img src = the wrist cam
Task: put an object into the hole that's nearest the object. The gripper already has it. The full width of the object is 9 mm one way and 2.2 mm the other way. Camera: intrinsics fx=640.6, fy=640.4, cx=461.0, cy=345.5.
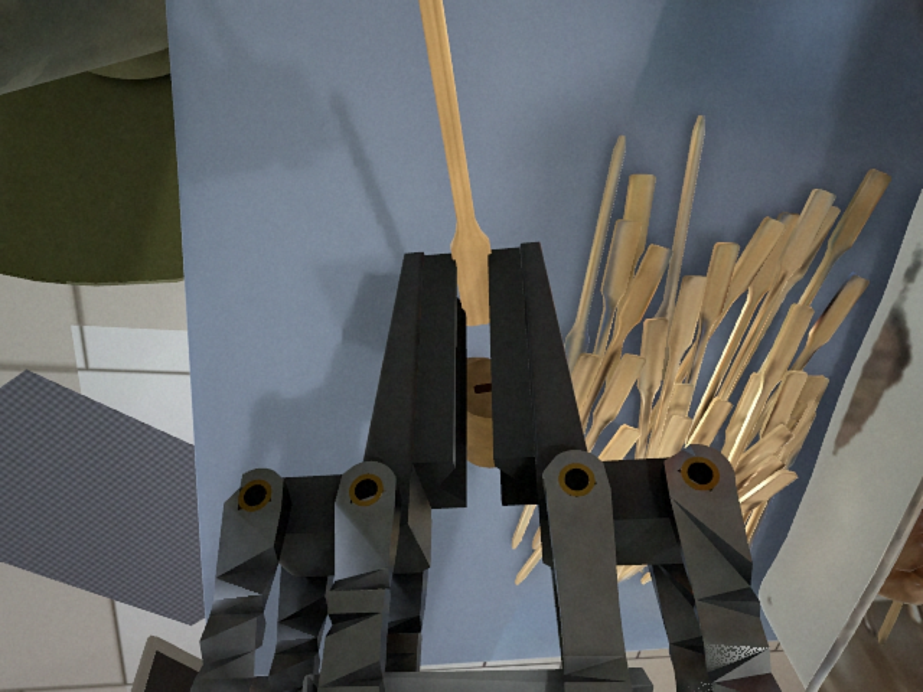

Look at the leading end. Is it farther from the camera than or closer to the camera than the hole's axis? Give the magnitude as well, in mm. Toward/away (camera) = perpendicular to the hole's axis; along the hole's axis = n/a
0.3 mm closer
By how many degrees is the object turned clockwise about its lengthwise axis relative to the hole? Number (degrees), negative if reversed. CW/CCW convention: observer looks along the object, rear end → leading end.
4
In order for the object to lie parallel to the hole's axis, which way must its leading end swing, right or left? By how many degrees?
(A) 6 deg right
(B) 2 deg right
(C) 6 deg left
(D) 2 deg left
C
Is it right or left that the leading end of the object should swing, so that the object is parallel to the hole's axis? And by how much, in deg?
6 deg left
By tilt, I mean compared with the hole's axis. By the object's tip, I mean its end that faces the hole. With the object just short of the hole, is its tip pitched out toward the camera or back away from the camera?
Back away from the camera
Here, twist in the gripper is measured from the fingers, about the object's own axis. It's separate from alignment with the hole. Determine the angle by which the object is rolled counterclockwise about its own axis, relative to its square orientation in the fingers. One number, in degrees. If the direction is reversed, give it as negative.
6
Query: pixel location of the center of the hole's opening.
(490, 387)
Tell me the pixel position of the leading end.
(482, 321)
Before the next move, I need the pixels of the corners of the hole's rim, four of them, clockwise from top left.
(473, 385), (505, 380), (508, 388), (475, 394)
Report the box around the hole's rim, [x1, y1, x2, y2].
[473, 380, 508, 394]
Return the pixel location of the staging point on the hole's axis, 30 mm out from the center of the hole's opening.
(491, 318)
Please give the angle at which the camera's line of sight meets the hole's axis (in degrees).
37
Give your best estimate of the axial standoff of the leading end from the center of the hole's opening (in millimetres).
29.3
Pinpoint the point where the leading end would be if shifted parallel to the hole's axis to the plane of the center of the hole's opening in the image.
(482, 387)
